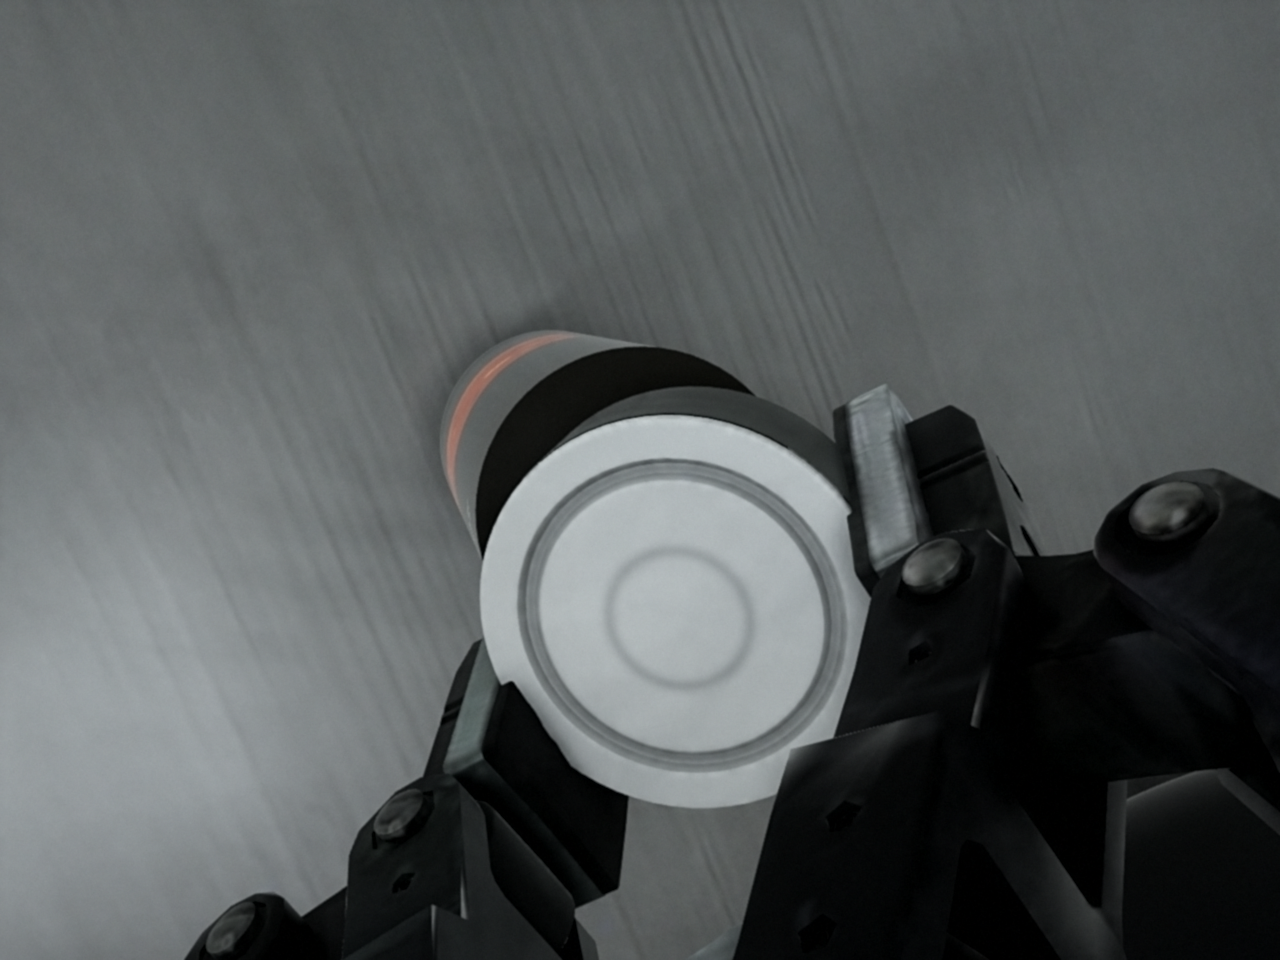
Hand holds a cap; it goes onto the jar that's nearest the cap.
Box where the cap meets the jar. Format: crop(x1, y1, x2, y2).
crop(330, 270, 990, 930)
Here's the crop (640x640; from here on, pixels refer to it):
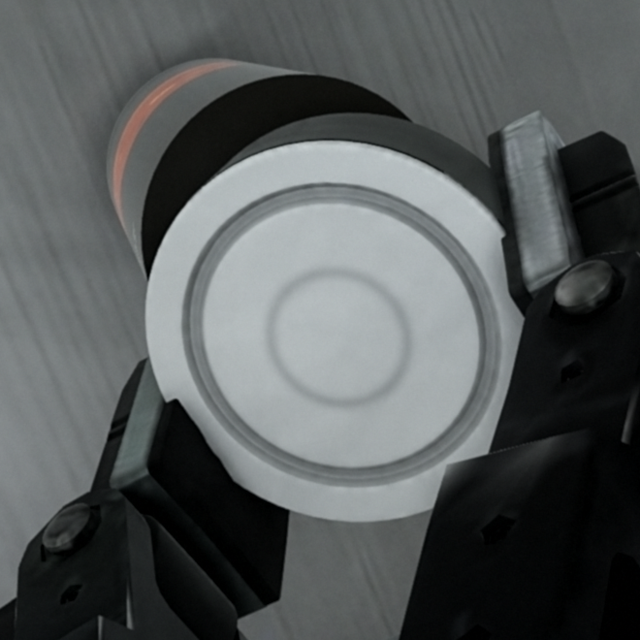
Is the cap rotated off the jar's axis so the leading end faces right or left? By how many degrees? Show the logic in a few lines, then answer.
Leading end at (360, 296)
10 mm back along its center line: (343, 329)
If it were straight, that would be at (383, 314)
The difference has a component of 38.0 px left
At about 9.58 px/mm, that's 38.0 / 9.58 = 4.0 mm
Its rear end leans asin(4.0 / 10) = 24° that way, so its leading end points right
Final answer: Right, 24 degrees
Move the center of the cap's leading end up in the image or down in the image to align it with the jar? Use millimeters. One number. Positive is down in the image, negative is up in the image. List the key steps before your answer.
Leading end at (360, 296), jar at (301, 234)
Gap along the axis ≈ 27.1 mm
Pushed straight on, it lands at (310, 256)
Its miss has a component of 23.1 px down in the image
Scale that way ≈ 7.79 px/mm
Offset = 23.1 / 7.79 = 3.0 mm
Final answer: -3.0
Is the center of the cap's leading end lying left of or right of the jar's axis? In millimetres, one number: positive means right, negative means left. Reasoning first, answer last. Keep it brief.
Leading end at (360, 296), jar at (301, 234)
Gap along the axis ≈ 27.1 mm
Pushed straight on, it lands at (310, 256)
Its miss has a component of 9.5 px right
Scale that way ≈ 7.73 px/mm
Offset = 9.5 / 7.73 = 1.2 mm
Final answer: 1.2
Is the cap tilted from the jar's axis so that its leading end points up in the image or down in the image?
Up
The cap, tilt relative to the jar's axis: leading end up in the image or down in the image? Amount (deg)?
Up, 9 degrees
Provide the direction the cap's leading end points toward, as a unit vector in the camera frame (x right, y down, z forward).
[0.22, -0.27, 0.94]
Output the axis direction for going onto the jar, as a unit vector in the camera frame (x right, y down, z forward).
[-0.19, -0.12, 0.97]
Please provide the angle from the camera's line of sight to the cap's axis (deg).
22 degrees
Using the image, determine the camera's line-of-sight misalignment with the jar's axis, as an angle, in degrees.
14 degrees
